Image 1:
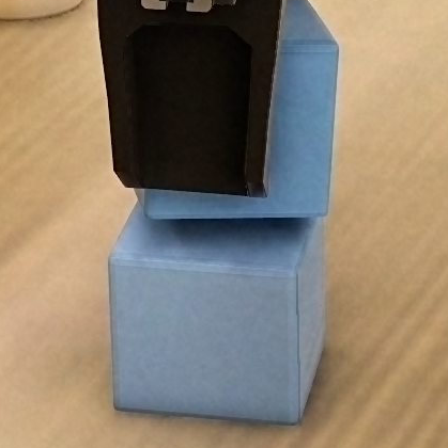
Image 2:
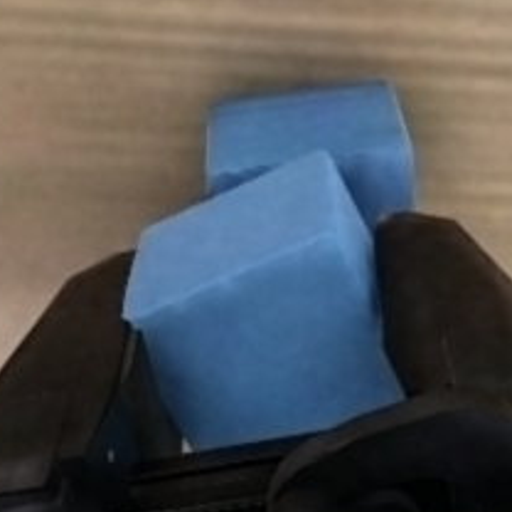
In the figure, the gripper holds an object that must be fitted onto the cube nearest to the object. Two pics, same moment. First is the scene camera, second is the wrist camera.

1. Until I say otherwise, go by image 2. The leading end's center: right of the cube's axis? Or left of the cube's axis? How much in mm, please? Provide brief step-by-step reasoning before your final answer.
Leading end at [275, 271], cube at [318, 250]
Gap along the axis ≈ 3.4 mm
Pushed straight on, it lands at [274, 259]
Its miss has a component of 44.6 px left
Scale that way ≈ 6.88 px/mm
Offset = 44.6 / 6.88 = 6.5 mm
Answer: 6.5 mm left
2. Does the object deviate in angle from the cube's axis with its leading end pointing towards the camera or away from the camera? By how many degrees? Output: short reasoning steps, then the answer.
Leading end at [275, 271]
20 mm back along its center line: [272, 342]
If it were straight, that would be at [283, 348]
The difference has a component of 7.1 px towards the camera
At about 6.67 px/mm, that's 7.1 / 6.67 = 1.1 mm
Its rear end leans asin(1.1 / 20) = 3° that way, so its leading end points away from the camera
Answer: 3° away
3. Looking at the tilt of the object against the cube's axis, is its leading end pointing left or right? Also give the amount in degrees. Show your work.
Leading end at [275, 271]
20 mm back along its center line: [272, 342]
If it were straight, that would be at [283, 348]
The difference has a component of 9.6 px left
At about 7.81 px/mm, that's 9.6 / 7.81 = 1.2 mm
Its rear end leans asin(1.2 / 20) = 3° that way, so its leading end points right
Answer: 3° right
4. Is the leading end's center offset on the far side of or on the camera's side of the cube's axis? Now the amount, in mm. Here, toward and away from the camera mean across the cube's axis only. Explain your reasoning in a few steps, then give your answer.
Image 2: leading end at [275, 271], cube at [318, 250]
Image 1: leading end at [221, 184], cube at [218, 221]
Let g be the gap along the axis, d the offset away from image 2's camera, and s the offset to the right in image 2
s ≈ -6.5 mm
In image 2 it looks 1.9 mm out along the axis: 0.48 g + 0.88 d + 0.03 s = 1.9
In image 1 it looks 5.7 mm out along the axis: 0.91 g + 0.07 d - 0.4 s = 5.7
Solving: g = 3.4 mm, d = 0.5 mm
Answer: 0.5 mm to the far side
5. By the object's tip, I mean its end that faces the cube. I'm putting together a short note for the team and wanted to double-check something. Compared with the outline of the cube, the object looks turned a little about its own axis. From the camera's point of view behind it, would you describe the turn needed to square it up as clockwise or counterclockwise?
Clockwise
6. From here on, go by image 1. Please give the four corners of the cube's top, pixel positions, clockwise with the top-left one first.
[146, 178], [326, 190], [295, 268], [103, 254]
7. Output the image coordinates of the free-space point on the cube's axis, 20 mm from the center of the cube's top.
[216, 100]
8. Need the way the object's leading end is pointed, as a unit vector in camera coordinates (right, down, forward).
[-0.05, 0.95, 0.32]
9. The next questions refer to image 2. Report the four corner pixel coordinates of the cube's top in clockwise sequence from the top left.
[204, 171], [413, 147], [424, 324], [228, 347]
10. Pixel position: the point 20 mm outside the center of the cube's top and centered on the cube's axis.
[330, 323]
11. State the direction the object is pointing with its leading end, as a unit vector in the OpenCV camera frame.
[0.01, -0.36, 0.93]
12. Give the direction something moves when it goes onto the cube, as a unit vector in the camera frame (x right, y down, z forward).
[-0.05, -0.40, 0.91]
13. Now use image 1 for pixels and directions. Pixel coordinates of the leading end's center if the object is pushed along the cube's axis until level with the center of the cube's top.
[221, 204]
